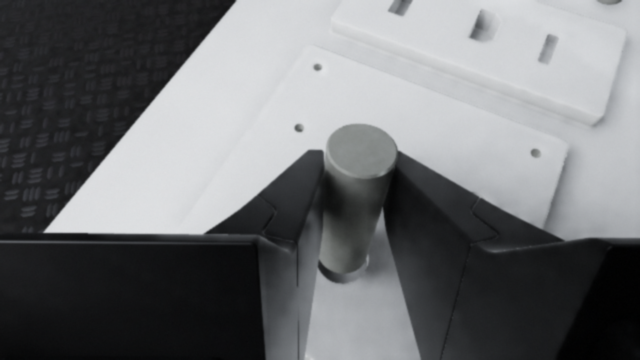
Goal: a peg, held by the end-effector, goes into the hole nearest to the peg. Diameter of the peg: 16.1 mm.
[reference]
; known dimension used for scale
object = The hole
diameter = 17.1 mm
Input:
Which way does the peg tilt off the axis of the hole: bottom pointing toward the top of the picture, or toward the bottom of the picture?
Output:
down

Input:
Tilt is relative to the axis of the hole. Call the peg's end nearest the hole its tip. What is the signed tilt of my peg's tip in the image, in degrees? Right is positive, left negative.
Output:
-5°

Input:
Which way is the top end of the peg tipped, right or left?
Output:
It's tipped right.

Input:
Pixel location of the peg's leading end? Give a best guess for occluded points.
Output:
[342, 250]

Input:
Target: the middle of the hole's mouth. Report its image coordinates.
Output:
[342, 257]

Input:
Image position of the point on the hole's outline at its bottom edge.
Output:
[343, 283]

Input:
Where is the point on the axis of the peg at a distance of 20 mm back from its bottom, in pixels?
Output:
[348, 217]

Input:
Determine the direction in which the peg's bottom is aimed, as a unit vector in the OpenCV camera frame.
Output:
[-0.05, 0.60, 0.80]

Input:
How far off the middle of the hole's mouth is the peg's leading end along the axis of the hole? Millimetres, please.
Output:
Unclear when looking along the axis: roughly 0 to 13 mm. A side view would settle it.

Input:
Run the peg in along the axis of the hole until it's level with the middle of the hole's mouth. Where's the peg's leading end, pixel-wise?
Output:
[341, 255]

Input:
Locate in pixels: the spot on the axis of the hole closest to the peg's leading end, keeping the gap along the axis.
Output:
[342, 252]
